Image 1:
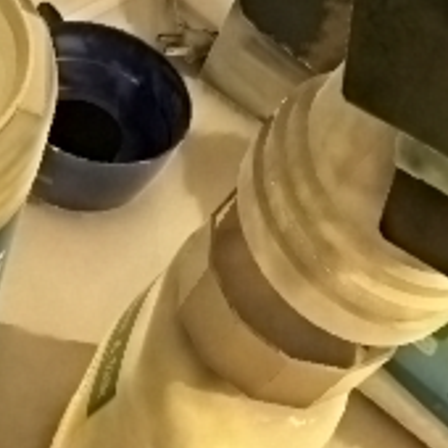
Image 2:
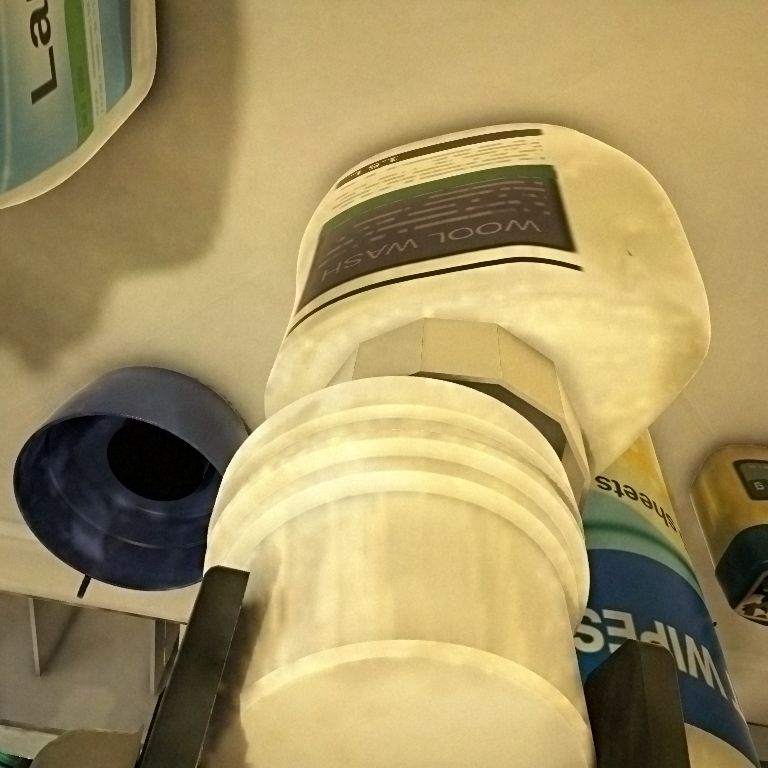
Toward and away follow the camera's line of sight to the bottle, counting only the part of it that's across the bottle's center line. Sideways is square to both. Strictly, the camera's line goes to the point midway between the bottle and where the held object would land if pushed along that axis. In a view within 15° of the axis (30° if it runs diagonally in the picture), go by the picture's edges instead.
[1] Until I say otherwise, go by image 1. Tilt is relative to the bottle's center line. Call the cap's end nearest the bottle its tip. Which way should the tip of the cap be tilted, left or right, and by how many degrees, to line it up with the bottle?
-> Right, 3 degrees
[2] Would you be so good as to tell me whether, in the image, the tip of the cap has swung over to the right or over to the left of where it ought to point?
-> It has swung 3° over to the left.
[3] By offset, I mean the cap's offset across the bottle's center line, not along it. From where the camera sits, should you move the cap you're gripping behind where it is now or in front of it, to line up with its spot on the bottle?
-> In front
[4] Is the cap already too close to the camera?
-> No
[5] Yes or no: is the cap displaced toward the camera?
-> No
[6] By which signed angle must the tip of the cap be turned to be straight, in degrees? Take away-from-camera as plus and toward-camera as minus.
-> -4°
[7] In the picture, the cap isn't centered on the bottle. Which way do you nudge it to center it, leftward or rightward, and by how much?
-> Leftward, 1 mm
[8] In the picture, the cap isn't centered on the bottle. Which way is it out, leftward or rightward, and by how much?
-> Rightward, 1 mm
